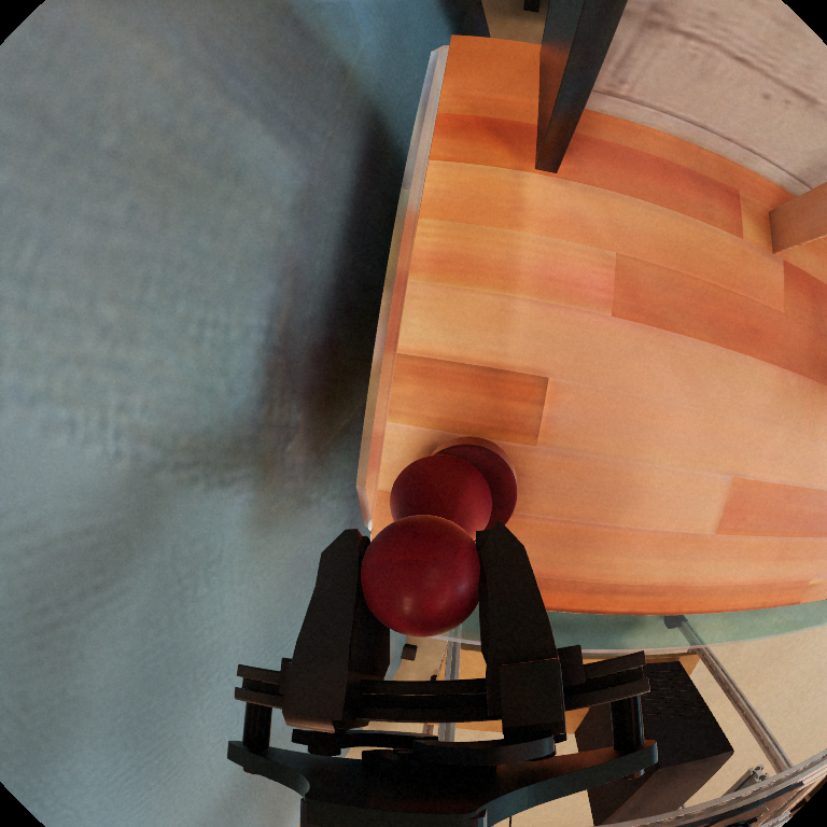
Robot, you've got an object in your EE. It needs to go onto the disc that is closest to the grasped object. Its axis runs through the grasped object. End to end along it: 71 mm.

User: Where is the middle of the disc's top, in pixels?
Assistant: (465, 496)

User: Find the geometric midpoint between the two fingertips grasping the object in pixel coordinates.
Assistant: (425, 540)

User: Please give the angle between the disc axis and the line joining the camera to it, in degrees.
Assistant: 18.5°

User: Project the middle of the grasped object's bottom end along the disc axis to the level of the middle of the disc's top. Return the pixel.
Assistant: (440, 503)

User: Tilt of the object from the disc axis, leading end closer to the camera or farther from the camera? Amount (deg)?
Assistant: closer, 0.2°

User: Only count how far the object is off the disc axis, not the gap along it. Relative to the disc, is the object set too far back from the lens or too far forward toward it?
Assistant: Too far back from the lens, 4 mm.

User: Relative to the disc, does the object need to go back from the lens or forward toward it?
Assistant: Forward toward the lens, 4 mm.

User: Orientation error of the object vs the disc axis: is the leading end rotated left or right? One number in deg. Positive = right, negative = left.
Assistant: 0.7
